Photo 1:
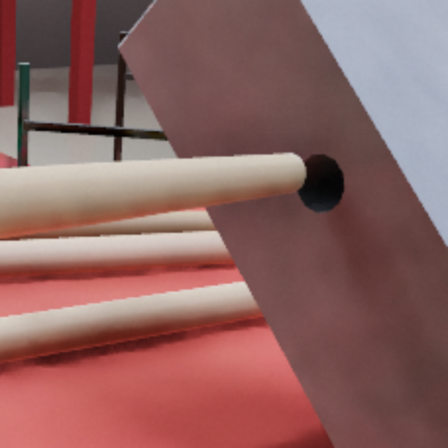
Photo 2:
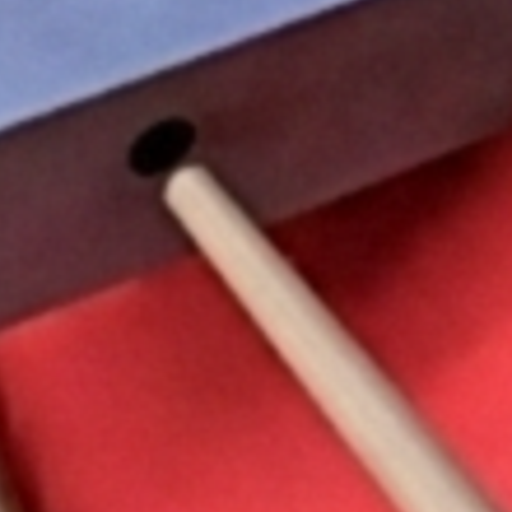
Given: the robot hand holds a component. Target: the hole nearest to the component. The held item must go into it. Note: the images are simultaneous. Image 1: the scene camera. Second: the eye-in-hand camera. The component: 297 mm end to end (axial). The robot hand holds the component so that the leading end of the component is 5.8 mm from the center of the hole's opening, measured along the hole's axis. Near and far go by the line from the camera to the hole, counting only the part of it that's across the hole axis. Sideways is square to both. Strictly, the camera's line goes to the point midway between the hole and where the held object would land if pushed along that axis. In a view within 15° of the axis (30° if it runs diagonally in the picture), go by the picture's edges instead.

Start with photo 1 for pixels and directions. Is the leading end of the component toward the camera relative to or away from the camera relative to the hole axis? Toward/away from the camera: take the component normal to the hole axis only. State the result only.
toward

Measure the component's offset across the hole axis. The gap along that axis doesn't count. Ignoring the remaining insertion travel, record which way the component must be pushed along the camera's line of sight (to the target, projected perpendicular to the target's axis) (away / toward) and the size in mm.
Away, 1 mm

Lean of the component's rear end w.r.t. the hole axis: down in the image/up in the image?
up

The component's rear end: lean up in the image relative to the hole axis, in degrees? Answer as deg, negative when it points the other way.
2

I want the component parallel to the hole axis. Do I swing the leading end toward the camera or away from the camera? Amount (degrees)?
toward, 5°

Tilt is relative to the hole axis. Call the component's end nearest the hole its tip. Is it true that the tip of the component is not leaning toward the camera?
Yes
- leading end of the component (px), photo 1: (292, 173)
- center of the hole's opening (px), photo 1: (320, 183)
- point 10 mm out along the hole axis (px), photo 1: (260, 194)
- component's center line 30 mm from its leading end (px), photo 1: (97, 193)
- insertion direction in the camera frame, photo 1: [0.78, -0.22, 0.59]
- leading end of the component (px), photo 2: (184, 182)
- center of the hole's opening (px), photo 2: (161, 147)
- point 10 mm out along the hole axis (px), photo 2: (218, 226)
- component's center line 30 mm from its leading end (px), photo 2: (377, 421)
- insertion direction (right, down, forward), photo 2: [-0.43, -0.60, 0.67]
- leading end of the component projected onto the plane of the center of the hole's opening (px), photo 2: (151, 136)
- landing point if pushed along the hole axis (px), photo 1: (326, 167)

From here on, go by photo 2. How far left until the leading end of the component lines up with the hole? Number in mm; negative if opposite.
0
